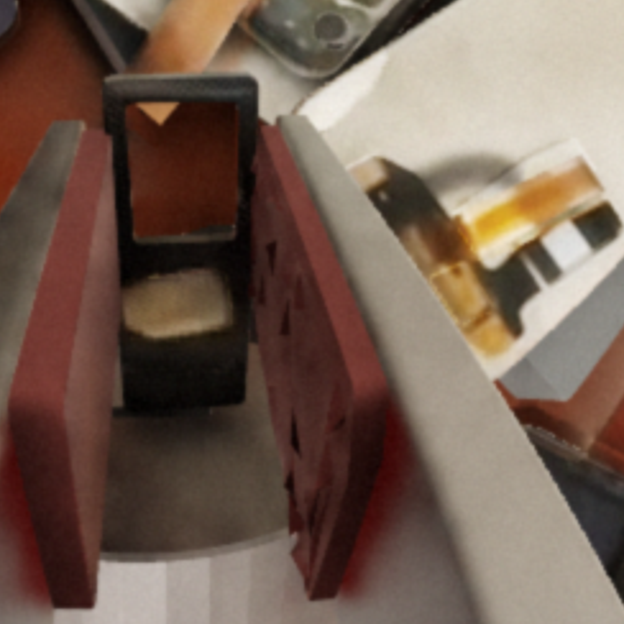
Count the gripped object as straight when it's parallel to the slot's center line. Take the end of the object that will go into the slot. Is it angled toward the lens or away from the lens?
Away from the lens
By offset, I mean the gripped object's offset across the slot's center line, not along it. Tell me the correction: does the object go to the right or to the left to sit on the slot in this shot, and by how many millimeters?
To the left, 5.2 millimeters
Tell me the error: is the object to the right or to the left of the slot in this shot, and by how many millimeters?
To the right, 5.2 millimeters
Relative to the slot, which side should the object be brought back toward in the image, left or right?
Left
